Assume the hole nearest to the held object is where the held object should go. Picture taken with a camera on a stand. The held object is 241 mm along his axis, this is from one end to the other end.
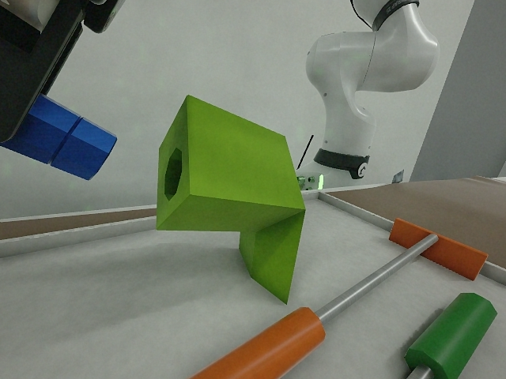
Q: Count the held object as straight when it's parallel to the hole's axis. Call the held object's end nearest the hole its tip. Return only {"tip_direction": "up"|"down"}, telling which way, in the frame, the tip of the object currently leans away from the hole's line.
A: {"tip_direction": "down"}

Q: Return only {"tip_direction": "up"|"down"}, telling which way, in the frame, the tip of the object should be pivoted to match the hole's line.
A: {"tip_direction": "up"}

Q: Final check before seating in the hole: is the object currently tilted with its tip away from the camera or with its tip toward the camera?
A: It is tilted with its tip 5.4° away from the camera.

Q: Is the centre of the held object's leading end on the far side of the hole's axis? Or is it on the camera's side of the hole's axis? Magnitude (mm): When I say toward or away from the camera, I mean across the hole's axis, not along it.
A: Far side, 5 mm

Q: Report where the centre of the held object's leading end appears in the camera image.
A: (103, 157)

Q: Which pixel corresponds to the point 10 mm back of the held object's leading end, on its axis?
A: (66, 139)

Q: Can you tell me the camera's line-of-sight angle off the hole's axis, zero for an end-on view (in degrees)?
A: 74.5 deg

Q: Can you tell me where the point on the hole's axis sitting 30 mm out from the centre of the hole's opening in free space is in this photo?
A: (62, 154)

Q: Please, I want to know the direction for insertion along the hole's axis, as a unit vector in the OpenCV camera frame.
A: [0.78, 0.14, 0.61]

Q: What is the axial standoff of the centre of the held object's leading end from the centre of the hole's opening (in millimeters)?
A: 21 mm

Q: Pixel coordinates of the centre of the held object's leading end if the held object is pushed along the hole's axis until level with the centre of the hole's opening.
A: (169, 170)

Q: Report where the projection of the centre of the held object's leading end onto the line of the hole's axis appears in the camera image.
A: (103, 161)

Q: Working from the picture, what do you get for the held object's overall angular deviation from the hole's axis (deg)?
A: 18.9 deg
